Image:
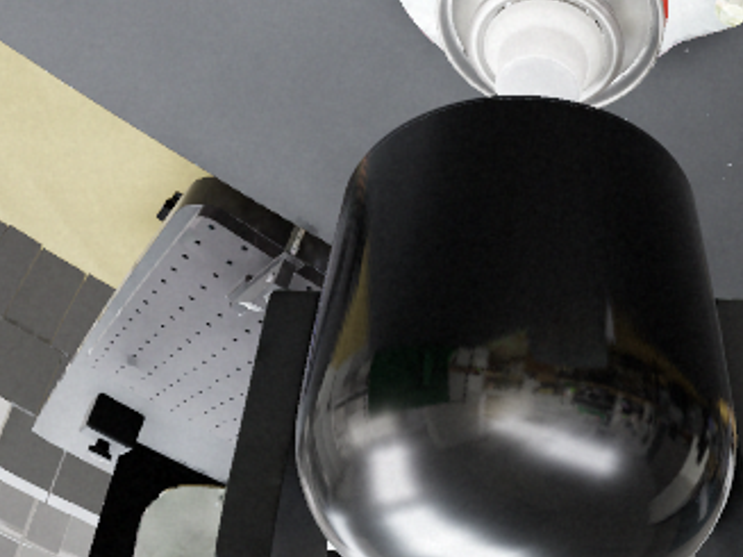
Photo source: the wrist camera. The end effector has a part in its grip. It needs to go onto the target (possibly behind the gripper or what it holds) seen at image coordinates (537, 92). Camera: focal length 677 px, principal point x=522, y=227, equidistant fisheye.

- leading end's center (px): x=519, y=237
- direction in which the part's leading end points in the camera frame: [0.01, -0.74, 0.67]
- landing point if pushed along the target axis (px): x=542, y=82

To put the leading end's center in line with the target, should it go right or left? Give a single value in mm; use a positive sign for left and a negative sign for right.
+0.6

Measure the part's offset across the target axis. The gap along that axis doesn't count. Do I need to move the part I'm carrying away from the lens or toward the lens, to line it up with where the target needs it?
I need to move it away from the lens.

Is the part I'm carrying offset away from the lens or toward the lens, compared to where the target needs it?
It's offset toward the lens.

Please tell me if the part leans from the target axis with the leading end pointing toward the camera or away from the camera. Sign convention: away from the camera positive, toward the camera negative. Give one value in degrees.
+2

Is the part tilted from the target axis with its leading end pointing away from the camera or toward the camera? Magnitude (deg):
away, 2°

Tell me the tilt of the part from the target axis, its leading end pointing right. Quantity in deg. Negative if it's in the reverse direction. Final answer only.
-6
